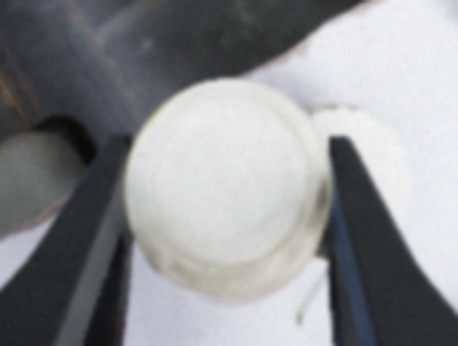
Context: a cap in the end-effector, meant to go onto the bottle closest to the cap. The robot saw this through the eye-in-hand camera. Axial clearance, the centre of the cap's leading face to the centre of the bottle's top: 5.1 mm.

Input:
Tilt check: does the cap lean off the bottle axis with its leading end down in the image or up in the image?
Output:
down
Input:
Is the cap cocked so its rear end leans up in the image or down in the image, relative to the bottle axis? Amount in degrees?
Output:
15 deg up
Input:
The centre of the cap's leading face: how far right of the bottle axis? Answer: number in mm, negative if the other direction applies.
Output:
-18
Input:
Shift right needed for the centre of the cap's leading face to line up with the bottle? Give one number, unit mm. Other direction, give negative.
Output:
18
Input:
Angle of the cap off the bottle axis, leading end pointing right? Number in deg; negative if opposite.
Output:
1
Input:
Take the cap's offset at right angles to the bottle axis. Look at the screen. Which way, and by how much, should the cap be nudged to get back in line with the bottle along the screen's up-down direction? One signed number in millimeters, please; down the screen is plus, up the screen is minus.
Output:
-2 mm
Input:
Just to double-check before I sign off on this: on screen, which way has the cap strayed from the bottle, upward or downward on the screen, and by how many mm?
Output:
Downward, 2 mm
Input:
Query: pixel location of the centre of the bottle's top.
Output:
x=340, y=183
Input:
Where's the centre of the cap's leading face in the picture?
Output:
x=230, y=199
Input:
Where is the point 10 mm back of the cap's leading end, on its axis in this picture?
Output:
x=227, y=186
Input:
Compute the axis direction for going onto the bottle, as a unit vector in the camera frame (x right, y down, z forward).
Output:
[0.02, 0.18, 0.98]
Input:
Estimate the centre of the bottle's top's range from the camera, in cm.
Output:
15.1 cm
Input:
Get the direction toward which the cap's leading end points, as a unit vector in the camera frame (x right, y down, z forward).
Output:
[0.03, 0.43, 0.90]
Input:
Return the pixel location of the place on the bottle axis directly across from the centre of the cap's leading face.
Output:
x=343, y=185
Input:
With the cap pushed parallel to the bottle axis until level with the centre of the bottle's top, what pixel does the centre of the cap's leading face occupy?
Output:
x=230, y=196
